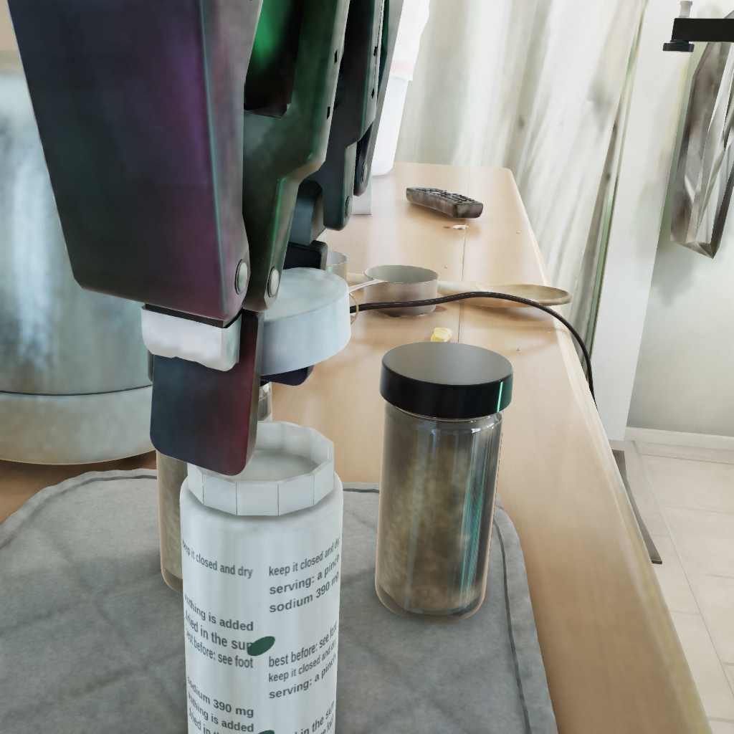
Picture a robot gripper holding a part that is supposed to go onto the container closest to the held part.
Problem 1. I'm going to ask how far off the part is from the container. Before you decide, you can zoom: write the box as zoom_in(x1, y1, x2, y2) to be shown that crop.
zoom_in(130, 310, 400, 580)
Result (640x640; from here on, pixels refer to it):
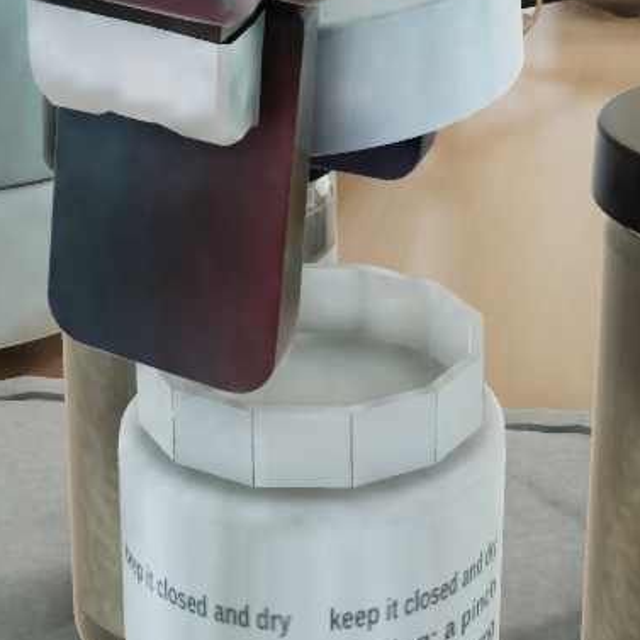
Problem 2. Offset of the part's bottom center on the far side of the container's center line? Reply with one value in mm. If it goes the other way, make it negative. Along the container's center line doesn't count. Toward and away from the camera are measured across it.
-4
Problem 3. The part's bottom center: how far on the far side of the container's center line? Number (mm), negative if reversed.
-4
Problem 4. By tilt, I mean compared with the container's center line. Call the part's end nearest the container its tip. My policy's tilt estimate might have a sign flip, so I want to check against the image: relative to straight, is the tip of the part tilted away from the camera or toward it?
The tip is tilted away from the camera.
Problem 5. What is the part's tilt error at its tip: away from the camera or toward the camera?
The tip is off by 2° away from the camera.
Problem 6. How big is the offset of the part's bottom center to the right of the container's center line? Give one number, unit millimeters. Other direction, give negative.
0
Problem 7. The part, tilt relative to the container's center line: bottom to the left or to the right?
right
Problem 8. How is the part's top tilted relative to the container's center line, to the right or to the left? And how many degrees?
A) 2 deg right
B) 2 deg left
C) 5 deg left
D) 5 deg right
C
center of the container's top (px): (314, 331)
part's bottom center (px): (308, 73)
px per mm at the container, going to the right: 9.8
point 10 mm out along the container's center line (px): (314, 242)
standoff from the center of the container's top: 29 mm
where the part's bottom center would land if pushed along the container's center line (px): (309, 347)
